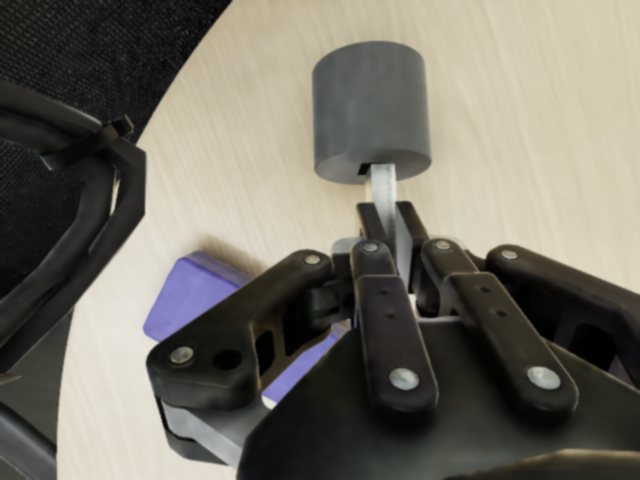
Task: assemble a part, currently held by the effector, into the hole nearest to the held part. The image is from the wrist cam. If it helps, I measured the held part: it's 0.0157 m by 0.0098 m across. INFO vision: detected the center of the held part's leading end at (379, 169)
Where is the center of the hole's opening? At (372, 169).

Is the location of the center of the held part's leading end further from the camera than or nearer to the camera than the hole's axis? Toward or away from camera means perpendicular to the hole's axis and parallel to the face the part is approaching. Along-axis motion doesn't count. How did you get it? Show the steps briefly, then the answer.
Leading end at (379, 169), hole at (372, 169)
Gap along the axis ≈ 2.7 mm
Pushed straight in, it lands at (378, 162)
Its miss has a component of 5.7 px nearer to the camera
Scale that way ≈ 0.72 px/mm
Offset = 5.7 / 0.72 = 7.9 mm
=> nearer

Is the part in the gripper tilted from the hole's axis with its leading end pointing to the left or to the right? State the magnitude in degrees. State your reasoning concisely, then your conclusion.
Leading end at (379, 169)
20 mm back along its center line: (381, 214)
If it were straight, that would be at (381, 215)
The difference has a component of 0.2 px to the left
At about 2.41 px/mm, that's 0.2 / 2.41 = 0.1 mm
Its rear end leans asin(0.1 / 20) = 0° that way
=> 0°

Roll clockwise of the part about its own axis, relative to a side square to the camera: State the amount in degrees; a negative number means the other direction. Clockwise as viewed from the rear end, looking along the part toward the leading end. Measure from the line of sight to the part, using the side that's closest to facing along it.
12

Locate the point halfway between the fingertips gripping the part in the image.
(382, 223)

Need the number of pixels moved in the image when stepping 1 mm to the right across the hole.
2.3

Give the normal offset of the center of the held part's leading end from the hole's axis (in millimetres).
8.5
